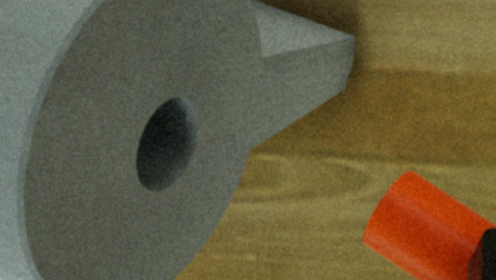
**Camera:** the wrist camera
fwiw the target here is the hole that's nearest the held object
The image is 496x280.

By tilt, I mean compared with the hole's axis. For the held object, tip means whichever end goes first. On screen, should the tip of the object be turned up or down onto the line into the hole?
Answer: down

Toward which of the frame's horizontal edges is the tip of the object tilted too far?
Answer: Toward the top edge

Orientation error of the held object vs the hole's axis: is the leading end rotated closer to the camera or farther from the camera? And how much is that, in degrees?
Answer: 0 degrees

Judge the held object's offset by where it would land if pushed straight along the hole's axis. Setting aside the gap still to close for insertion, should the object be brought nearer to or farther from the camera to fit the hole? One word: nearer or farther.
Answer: farther

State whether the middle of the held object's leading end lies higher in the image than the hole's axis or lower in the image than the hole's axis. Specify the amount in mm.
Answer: higher, 3.3 mm

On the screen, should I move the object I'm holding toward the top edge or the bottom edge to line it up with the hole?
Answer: bottom
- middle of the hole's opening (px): (169, 145)
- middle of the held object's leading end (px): (387, 207)
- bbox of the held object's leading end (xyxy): [361, 169, 412, 243]
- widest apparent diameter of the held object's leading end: 87 px
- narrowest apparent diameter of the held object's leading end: 20 px
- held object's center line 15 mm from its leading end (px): (463, 256)
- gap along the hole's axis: 40.2 mm
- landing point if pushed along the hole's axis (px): (167, 124)
